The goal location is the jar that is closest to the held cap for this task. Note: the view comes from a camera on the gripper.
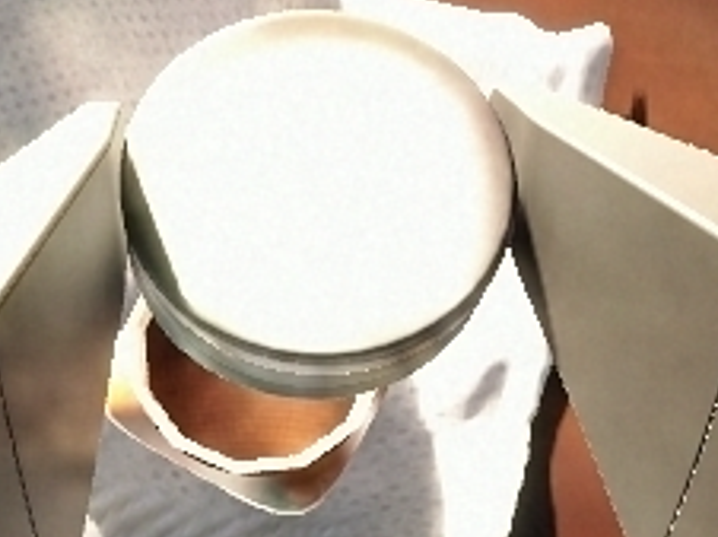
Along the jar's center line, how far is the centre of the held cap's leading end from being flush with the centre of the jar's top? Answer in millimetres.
Unclear when looking along the axis: roughly 22 to 36 mm. A look from the side would help.
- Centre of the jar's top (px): (257, 344)
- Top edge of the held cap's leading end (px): (303, 66)
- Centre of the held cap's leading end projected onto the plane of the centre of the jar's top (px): (302, 266)
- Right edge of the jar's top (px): (388, 340)
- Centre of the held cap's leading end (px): (312, 221)

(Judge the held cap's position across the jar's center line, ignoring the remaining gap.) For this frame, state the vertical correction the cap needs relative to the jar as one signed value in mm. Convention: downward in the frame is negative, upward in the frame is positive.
-10.9 mm

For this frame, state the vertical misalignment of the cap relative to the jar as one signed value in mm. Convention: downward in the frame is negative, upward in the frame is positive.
+10.9 mm

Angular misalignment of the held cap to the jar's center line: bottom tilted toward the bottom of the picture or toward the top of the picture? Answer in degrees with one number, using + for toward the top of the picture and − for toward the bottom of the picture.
-11

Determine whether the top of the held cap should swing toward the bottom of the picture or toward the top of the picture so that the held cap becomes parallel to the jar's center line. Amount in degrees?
11° down
